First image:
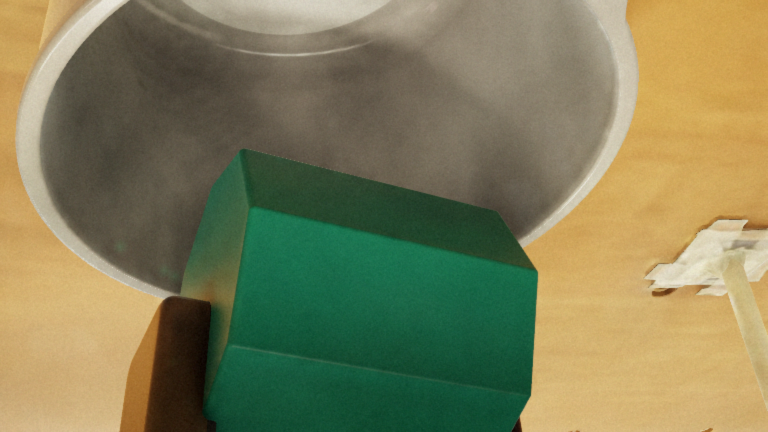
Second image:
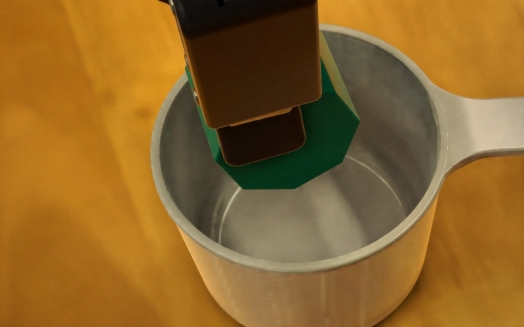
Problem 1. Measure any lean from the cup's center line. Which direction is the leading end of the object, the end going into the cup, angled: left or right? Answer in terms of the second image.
right

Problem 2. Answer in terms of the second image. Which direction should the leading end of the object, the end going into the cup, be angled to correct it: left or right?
left

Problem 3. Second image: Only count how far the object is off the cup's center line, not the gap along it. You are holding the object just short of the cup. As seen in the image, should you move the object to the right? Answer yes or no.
No

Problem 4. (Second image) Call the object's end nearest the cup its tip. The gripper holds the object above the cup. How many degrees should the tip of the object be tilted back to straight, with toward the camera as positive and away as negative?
-3°

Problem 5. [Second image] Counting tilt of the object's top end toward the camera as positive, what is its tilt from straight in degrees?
-3°

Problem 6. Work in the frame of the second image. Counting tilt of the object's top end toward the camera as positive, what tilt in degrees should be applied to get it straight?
3°

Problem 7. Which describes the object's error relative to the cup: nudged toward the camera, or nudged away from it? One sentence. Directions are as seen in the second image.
It's nudged toward the camera.
